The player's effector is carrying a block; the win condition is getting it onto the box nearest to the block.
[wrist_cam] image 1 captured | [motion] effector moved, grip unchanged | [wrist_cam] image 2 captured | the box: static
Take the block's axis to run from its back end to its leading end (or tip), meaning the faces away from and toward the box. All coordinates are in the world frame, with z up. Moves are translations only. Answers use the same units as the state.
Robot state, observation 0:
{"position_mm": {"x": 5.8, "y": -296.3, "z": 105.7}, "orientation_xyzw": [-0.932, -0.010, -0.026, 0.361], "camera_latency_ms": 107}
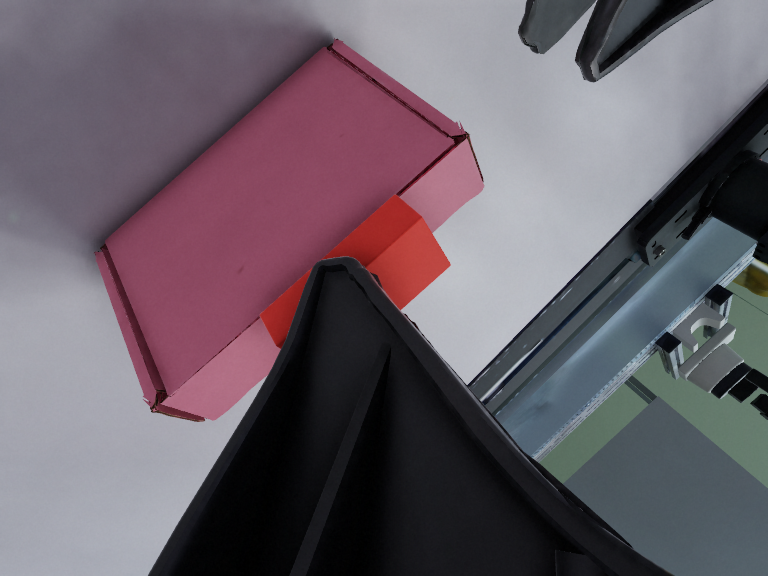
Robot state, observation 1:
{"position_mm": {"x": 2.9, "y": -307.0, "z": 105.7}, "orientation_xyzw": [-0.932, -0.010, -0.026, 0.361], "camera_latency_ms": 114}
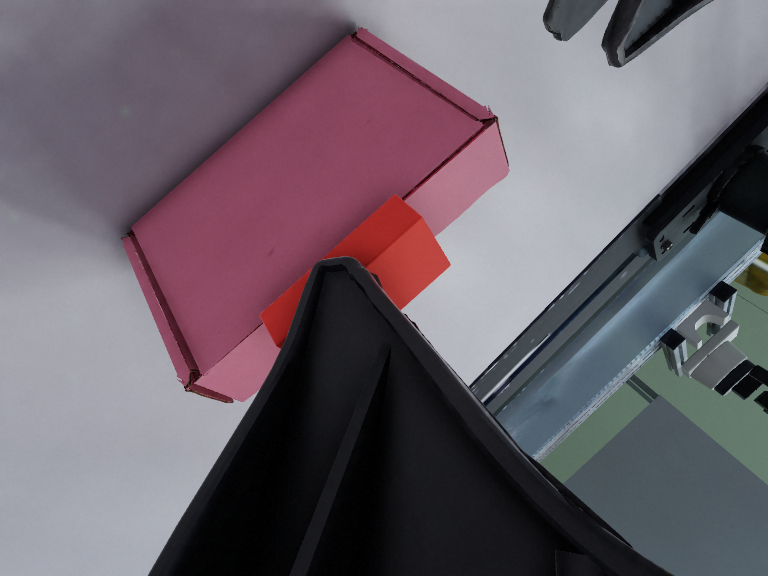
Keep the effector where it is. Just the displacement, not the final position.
{"x": 0.0, "y": 0.0, "z": 0.0}
